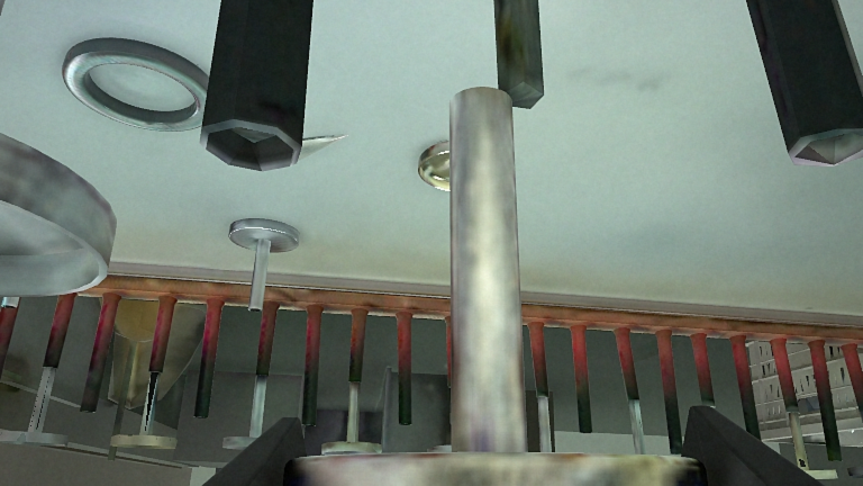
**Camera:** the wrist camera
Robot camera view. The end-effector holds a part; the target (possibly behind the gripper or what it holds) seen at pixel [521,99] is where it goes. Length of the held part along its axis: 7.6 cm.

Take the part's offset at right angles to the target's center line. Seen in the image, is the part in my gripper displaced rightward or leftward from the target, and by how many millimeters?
Leftward, 7.9 mm
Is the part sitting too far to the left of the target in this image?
Yes
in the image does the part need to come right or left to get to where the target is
right
